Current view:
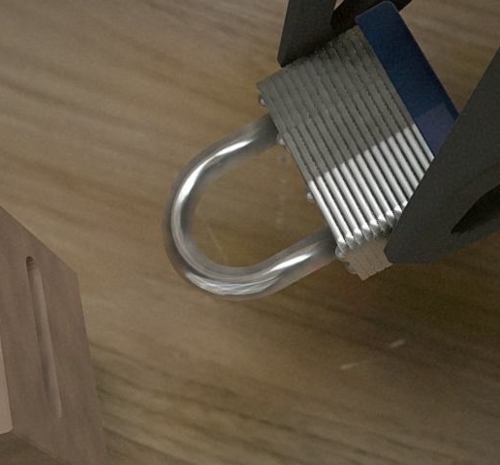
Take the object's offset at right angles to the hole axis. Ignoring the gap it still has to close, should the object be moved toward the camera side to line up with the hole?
Yes

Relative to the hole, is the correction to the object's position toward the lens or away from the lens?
Toward the lens

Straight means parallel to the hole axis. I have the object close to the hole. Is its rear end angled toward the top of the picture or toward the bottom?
Top

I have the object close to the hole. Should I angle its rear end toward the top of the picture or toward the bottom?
Bottom

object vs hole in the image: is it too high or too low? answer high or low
high

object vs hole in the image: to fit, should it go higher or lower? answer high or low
low

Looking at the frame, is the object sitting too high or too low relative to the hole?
Too high

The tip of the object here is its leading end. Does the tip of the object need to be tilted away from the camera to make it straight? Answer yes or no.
yes
